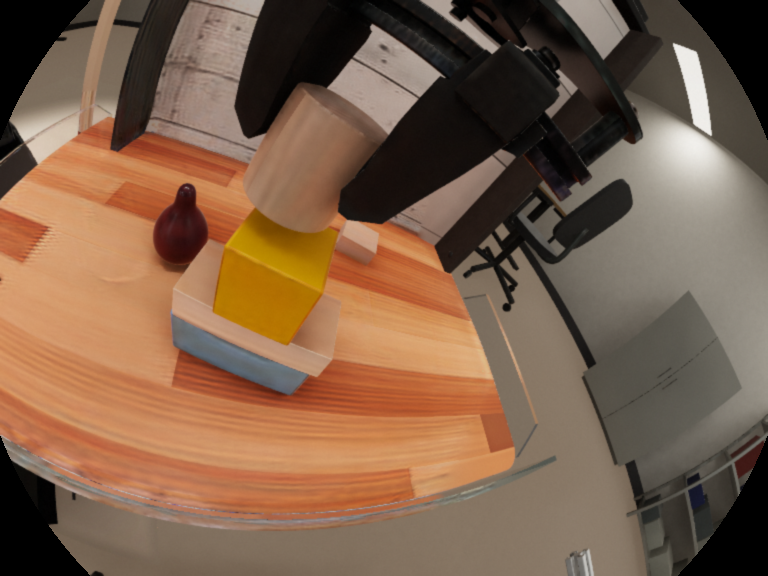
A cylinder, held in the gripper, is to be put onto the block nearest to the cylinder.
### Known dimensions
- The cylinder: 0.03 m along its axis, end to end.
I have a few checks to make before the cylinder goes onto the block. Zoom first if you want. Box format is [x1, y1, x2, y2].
[130, 20, 450, 340]
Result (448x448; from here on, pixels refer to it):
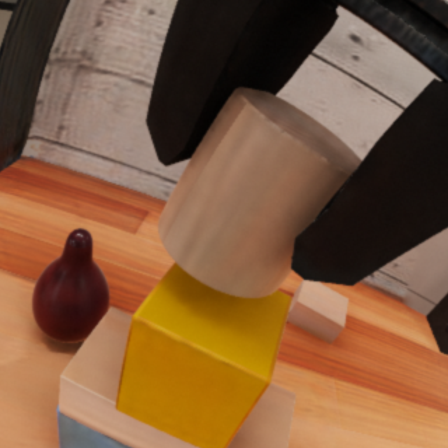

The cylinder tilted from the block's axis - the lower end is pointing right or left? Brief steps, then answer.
Lower end at (221, 248)
30 mm back along its center line: (307, 127)
If it were straight, that would be at (291, 118)
The difference has a component of 18.3 px right
At about 5.6 px/mm, that's 18.3 / 5.6 = 3.3 mm
Its tail end leans asin(3.3 / 30) = 6° that way, so its lower end points left
Answer: left

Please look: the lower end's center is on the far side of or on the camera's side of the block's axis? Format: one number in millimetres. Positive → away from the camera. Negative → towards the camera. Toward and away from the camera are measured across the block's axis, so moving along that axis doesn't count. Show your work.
Lower end at (221, 248), block at (223, 303)
Gap along the axis ≈ 7.0 mm
Pushed straight on, it lands at (209, 273)
Its miss has a component of 21.4 px away from the camera
Scale that way ≈ 2.82 px/mm
Offset = 21.4 / 2.82 = 7.6 mm
Answer: 7.6
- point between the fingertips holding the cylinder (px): (257, 195)
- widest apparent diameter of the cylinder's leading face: 138 px
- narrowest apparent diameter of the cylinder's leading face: 72 px
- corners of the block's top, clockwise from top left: (188, 242), (295, 296), (272, 383), (130, 315)
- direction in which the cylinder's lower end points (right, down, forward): [-0.63, 0.57, 0.52]
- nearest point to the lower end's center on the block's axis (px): (236, 277)
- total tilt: 6 deg
